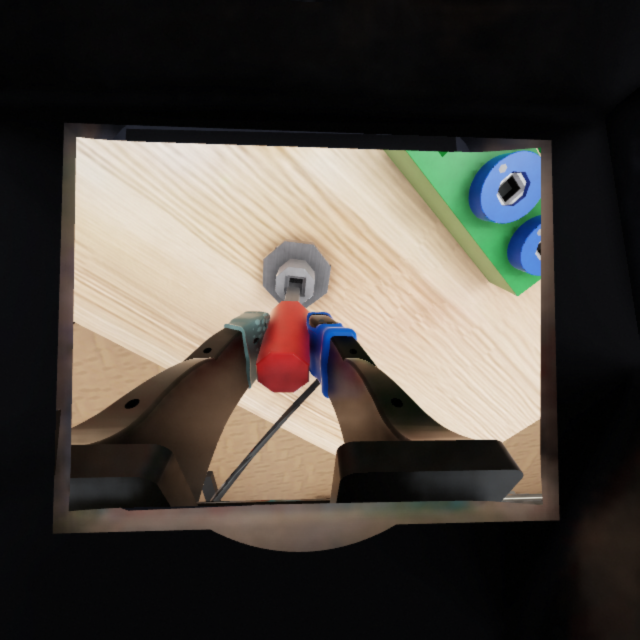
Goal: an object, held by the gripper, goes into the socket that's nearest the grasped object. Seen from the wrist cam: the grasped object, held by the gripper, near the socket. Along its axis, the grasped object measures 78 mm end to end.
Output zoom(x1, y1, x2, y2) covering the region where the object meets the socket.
zoom(240, 240, 340, 340)
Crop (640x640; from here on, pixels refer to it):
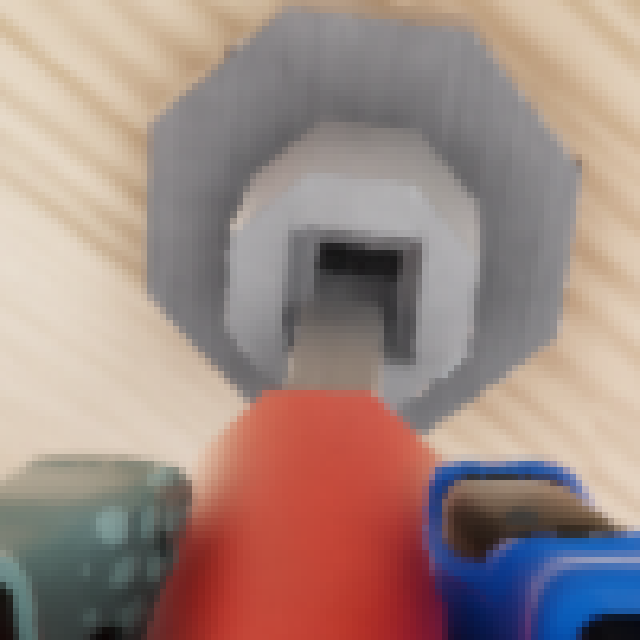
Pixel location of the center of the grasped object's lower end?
(343, 332)
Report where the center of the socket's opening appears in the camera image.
(351, 296)
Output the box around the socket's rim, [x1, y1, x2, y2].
[285, 230, 419, 360]
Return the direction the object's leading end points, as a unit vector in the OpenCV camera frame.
[-0.04, -0.48, 0.88]
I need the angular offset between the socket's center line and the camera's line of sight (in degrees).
20°
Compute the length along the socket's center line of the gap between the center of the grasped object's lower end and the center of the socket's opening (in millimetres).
1.2 mm
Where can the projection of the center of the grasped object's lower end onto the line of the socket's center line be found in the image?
(350, 301)
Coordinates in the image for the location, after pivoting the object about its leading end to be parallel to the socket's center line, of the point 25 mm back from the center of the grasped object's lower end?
(326, 437)
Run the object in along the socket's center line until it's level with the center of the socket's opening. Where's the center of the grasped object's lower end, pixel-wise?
(343, 327)
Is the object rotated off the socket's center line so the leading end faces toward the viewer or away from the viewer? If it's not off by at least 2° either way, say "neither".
neither
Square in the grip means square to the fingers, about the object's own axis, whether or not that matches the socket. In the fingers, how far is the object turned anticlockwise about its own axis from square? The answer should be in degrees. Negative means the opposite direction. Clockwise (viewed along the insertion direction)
0
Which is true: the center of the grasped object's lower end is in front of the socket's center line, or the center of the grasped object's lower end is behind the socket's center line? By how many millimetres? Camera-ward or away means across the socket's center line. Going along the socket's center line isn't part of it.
Behind, 3.3 mm
